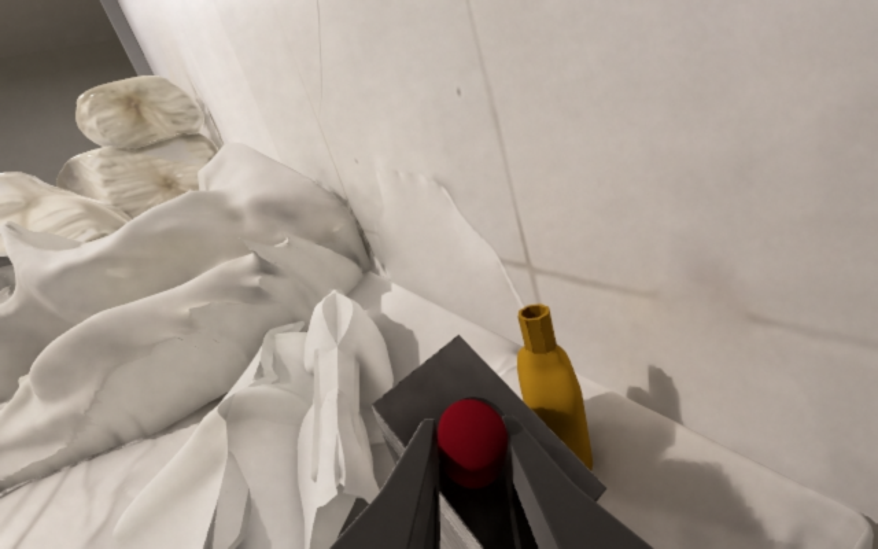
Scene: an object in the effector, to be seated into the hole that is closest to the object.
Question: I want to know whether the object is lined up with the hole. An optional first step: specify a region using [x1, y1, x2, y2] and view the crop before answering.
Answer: [390, 349, 590, 549]
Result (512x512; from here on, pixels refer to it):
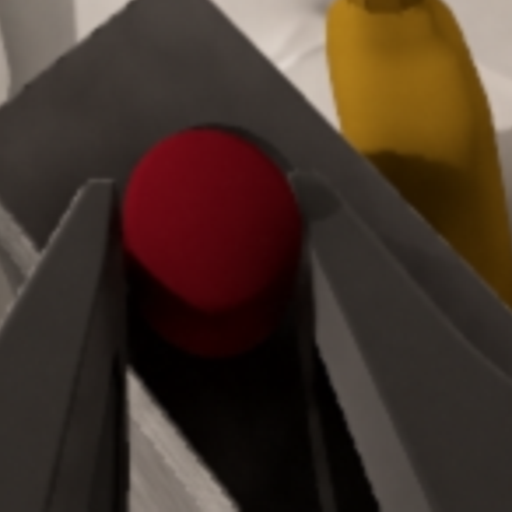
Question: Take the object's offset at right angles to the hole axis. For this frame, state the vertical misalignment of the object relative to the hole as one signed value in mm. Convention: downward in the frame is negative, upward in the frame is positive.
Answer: -5 mm
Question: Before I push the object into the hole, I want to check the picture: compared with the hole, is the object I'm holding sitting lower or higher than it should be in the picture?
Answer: lower
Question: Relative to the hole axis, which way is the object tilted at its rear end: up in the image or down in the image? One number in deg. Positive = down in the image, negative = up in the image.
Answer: 1.6
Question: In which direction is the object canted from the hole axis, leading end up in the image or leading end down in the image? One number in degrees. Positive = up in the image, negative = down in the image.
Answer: 1.6
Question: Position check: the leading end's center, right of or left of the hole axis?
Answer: Left
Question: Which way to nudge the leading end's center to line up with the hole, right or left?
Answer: Right
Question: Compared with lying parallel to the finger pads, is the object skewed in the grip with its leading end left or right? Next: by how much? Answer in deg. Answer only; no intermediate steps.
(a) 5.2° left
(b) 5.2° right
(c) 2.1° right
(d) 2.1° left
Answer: a
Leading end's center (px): (207, 261)
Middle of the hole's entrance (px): (222, 214)
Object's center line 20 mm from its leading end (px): (228, 225)
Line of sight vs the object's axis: 10.0°
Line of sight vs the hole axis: 14.0°
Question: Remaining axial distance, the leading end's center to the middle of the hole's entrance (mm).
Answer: Can't tell exactly from nearly end-on: roughly 1 to 15 mm. A look from the side would help.
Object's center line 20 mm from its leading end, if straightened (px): (230, 218)
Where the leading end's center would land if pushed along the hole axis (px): (203, 267)
